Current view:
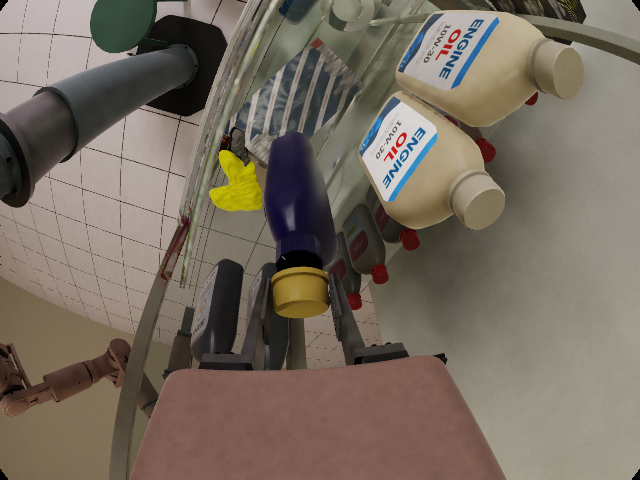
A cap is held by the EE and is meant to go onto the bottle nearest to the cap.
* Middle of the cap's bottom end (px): (299, 280)
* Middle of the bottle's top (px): (299, 266)
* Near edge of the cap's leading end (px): (299, 266)
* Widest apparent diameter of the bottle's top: 47 px
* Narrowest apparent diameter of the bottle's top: 31 px
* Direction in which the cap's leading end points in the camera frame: [-0.09, -0.82, 0.56]
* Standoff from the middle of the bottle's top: 15.0 mm
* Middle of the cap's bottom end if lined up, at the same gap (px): (300, 280)
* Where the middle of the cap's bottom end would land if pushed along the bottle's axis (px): (299, 266)

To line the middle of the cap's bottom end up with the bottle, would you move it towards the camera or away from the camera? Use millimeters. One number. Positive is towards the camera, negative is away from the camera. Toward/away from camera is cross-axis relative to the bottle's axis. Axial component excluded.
0.2

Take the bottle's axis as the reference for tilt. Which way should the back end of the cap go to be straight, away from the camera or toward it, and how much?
Toward the camera, 13 degrees.
